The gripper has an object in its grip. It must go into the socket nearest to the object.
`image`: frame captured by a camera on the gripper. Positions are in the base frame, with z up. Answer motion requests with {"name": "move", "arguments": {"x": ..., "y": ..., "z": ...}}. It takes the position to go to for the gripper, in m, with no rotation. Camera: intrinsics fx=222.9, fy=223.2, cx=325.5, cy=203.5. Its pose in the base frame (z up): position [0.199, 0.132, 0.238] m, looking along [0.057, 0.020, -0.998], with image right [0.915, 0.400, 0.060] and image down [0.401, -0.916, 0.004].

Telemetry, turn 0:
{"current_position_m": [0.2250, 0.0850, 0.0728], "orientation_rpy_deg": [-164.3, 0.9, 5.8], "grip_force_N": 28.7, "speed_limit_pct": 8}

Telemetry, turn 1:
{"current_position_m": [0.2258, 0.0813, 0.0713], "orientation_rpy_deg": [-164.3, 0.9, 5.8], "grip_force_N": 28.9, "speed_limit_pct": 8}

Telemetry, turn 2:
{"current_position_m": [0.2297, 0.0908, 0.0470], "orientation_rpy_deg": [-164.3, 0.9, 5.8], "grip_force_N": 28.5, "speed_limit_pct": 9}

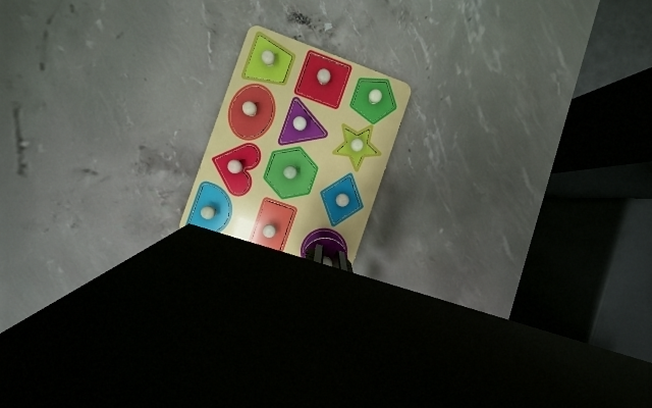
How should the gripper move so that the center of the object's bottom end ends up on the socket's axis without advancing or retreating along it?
{"name": "move", "arguments": {"x": 0.2296, "y": 0.0930, "z": 0.0470}}

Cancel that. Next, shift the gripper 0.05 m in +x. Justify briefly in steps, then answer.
Now at [0.2297, 0.0908, 0.0470]
Move by [0.0500, 0.0000, 0.0000]
x: 0.2297 + 0.0500 = 0.2797
y: 0.0908 + 0.0000 = 0.0908
z: 0.0470 + 0.0000 = 0.0470
Final answer: {"name": "move", "arguments": {"x": 0.2797, "y": 0.0908, "z": 0.0470}}

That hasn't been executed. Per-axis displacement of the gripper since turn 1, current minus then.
[0.0039, 0.0095, -0.0243]
